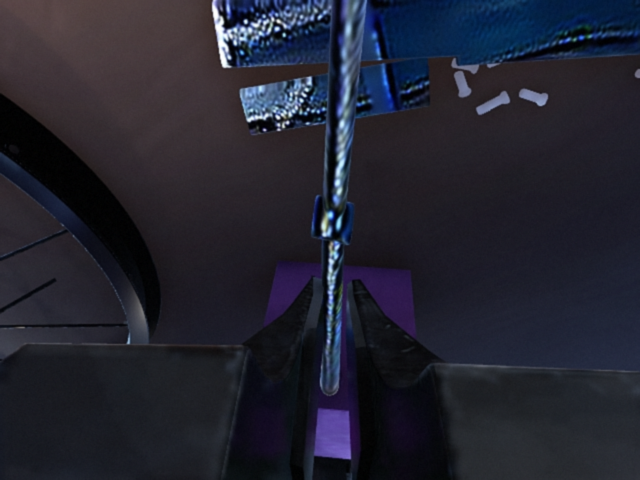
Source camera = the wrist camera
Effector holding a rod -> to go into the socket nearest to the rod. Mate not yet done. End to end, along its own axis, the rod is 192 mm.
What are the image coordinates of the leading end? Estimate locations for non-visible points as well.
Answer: (329, 385)
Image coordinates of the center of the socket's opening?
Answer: (330, 378)
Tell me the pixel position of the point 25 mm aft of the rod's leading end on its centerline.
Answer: (331, 353)
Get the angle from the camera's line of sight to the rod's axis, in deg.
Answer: 27.9
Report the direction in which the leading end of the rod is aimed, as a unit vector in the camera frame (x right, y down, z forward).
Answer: [-0.02, 0.73, 0.69]
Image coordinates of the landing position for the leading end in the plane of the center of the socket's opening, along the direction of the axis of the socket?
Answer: (329, 391)
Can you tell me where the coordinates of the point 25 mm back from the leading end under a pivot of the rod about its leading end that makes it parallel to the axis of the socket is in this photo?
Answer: (331, 353)
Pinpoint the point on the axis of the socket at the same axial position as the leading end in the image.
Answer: (331, 372)
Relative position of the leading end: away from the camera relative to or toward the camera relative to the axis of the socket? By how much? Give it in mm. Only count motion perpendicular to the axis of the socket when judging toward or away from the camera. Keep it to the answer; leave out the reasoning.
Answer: 6.3 mm toward
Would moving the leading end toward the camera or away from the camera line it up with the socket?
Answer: away
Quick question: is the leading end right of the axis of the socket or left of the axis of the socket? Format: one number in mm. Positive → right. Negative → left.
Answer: -0.3
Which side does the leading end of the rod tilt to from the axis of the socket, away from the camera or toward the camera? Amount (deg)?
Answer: 0.2° away
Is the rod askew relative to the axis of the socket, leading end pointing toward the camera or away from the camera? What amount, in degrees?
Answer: 0.2° away
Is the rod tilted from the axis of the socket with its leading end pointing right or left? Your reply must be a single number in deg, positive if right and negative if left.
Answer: -0.5
